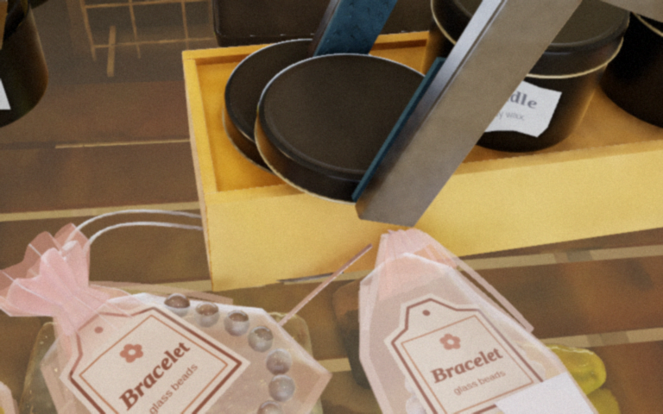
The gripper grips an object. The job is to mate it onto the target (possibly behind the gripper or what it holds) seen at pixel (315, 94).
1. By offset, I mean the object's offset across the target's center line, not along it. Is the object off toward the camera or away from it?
toward

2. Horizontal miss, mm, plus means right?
15.1 mm

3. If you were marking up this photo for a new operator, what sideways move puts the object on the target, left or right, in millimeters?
Left, 15.1 mm

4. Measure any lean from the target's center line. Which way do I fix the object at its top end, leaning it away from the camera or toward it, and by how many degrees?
Toward the camera, 4°
